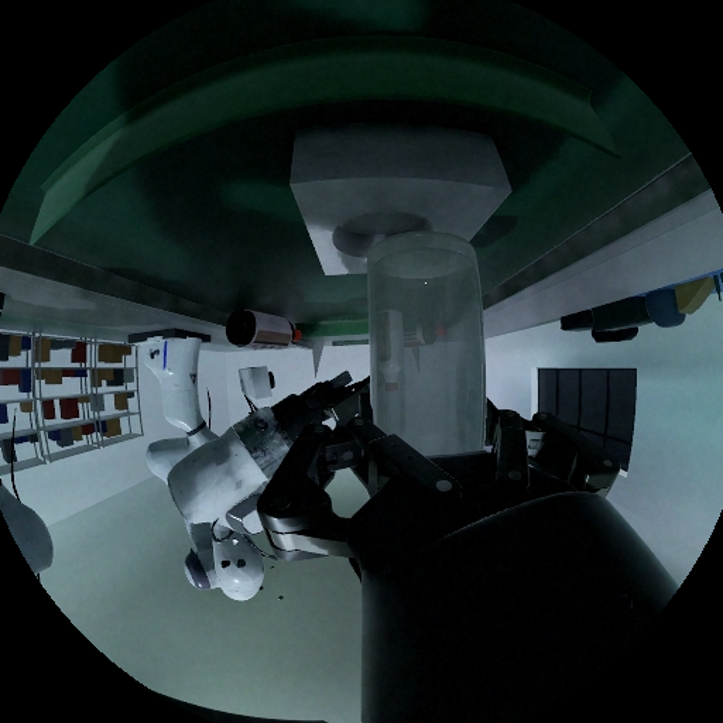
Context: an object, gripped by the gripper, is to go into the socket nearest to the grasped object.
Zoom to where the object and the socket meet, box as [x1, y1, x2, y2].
[260, 80, 620, 440]
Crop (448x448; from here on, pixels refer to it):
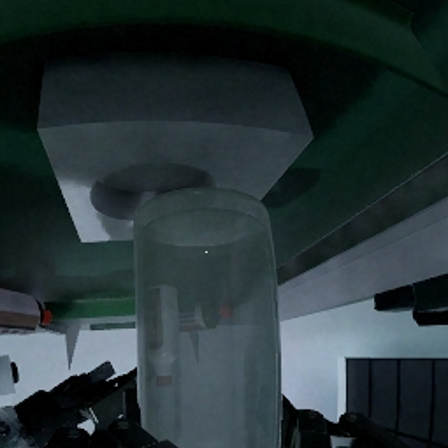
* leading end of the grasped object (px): x=199, y=216
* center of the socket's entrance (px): x=154, y=197
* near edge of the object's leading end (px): x=201, y=184
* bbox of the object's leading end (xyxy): [135, 185, 265, 237]
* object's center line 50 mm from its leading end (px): x=207, y=316
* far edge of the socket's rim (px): x=160, y=221
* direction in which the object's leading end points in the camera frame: [-0.03, -1.00, 0.02]
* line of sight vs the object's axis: 66°
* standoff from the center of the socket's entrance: 14.6 mm
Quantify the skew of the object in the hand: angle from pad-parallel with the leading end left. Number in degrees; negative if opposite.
1
